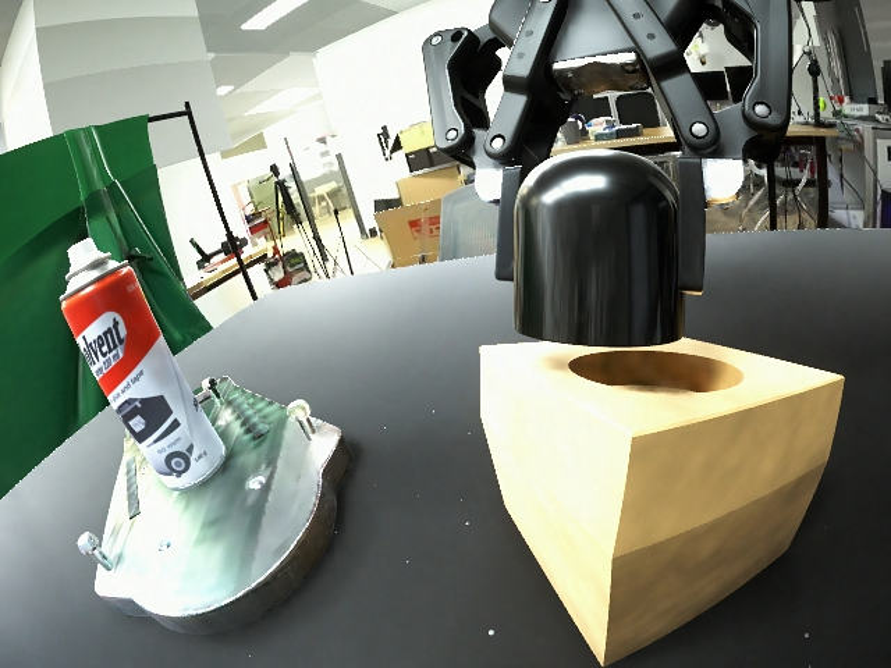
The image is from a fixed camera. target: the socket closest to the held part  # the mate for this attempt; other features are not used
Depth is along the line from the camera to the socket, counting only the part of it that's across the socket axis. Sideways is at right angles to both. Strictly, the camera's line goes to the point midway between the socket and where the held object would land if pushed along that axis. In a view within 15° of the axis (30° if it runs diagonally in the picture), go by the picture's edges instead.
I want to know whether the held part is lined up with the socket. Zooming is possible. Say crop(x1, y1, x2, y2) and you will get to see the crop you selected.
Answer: crop(330, 50, 800, 520)
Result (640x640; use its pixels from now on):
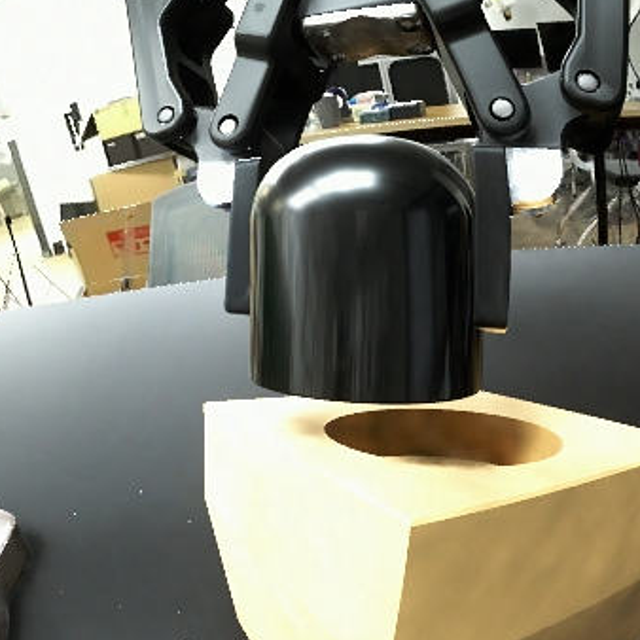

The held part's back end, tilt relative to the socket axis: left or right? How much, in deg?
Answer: 1° right

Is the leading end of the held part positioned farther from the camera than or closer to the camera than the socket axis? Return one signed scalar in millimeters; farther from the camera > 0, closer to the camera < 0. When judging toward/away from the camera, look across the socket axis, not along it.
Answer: 0.9

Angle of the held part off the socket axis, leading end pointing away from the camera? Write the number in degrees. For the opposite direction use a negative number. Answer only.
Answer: 2
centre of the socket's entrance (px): [444, 431]
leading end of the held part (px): [365, 379]
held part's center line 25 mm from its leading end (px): [367, 266]
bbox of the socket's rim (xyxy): [324, 408, 563, 467]
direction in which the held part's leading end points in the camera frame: [0.02, 0.98, 0.19]
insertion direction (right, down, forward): [0.02, 0.99, 0.15]
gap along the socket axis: 10.9 mm
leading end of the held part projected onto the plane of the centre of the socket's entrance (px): [363, 426]
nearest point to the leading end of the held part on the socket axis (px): [447, 383]
